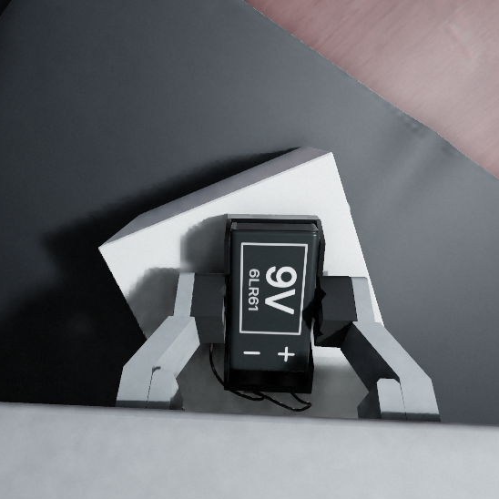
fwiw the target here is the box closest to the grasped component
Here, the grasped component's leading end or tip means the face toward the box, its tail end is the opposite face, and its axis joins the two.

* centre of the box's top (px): [263, 337]
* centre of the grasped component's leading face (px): [268, 292]
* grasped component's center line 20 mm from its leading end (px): [271, 316]
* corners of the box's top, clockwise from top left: [95, 247], [333, 150], [411, 415], [214, 469]
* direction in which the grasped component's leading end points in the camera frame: [0.07, -0.36, 0.93]
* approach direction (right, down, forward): [0.06, -0.37, 0.93]
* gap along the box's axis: 1.9 mm
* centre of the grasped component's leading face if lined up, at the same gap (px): [263, 339]
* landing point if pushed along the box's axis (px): [268, 290]
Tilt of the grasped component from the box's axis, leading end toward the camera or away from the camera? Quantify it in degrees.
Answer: away, 0.7 degrees
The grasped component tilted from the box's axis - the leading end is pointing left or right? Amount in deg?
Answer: right, 0.7 degrees
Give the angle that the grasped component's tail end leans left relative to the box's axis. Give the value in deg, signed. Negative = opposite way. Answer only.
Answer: 0.7
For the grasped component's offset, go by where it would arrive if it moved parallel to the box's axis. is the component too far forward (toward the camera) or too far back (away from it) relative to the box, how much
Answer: too far forward, 18.4 mm
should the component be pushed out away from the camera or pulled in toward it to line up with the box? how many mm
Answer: pushed out away from the camera, 18.4 mm
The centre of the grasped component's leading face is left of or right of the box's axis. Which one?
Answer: right
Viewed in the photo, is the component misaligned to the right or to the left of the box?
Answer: Right
